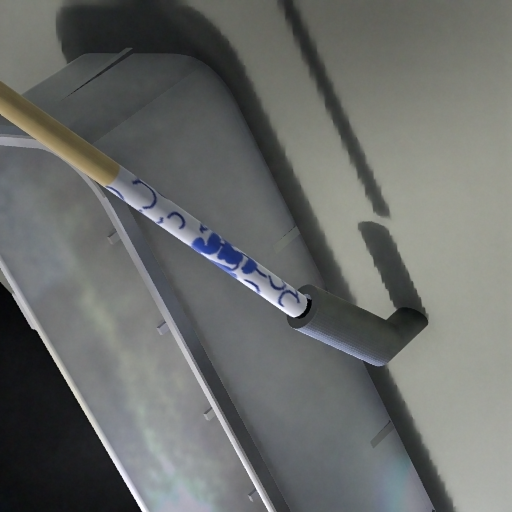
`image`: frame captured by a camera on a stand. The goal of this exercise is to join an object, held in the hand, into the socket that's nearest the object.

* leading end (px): (299, 307)
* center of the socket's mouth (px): (302, 306)
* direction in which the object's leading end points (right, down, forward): [0.68, 0.48, 0.55]
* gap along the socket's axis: 6.8 mm
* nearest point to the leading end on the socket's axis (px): (285, 298)
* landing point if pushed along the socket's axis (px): (316, 315)

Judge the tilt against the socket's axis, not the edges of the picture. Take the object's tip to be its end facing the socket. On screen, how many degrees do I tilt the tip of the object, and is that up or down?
8°, up

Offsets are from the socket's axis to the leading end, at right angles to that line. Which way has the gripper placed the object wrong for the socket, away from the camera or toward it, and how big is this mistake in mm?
Toward the camera, 7.9 mm.

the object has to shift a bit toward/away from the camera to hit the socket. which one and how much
away, 7.9 mm
